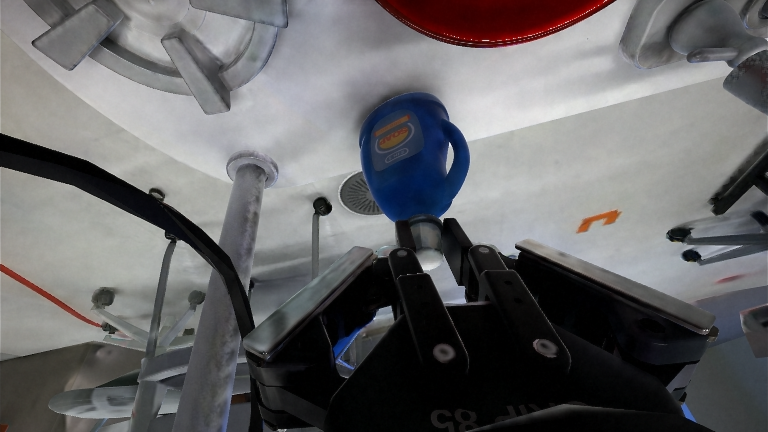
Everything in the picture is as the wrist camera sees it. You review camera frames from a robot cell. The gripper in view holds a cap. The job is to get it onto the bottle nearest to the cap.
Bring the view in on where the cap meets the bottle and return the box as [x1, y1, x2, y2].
[370, 180, 490, 300]
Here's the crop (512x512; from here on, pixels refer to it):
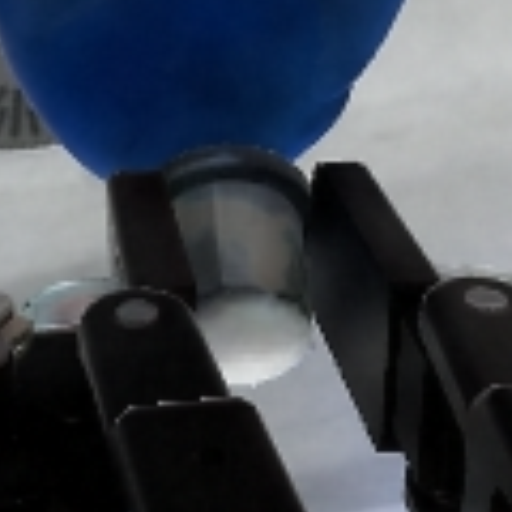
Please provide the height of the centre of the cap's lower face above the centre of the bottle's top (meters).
0.0104 m
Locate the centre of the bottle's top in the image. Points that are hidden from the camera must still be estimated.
(210, 154)
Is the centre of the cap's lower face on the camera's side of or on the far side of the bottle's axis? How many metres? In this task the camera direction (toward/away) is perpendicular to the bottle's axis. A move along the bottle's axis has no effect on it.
Camera's side, 0.0005 m
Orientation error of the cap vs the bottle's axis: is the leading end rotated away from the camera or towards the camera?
Away
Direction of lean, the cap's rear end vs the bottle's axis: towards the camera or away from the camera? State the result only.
Towards
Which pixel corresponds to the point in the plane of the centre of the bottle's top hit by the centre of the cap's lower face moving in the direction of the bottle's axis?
(209, 152)
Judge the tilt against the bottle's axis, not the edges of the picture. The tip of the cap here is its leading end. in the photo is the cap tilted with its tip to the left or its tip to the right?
right
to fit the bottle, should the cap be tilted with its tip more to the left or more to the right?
left
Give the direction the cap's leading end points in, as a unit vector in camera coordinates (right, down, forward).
[0.01, -0.67, 0.75]
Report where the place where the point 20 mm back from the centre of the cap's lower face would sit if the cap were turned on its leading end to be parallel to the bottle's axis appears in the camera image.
(250, 334)
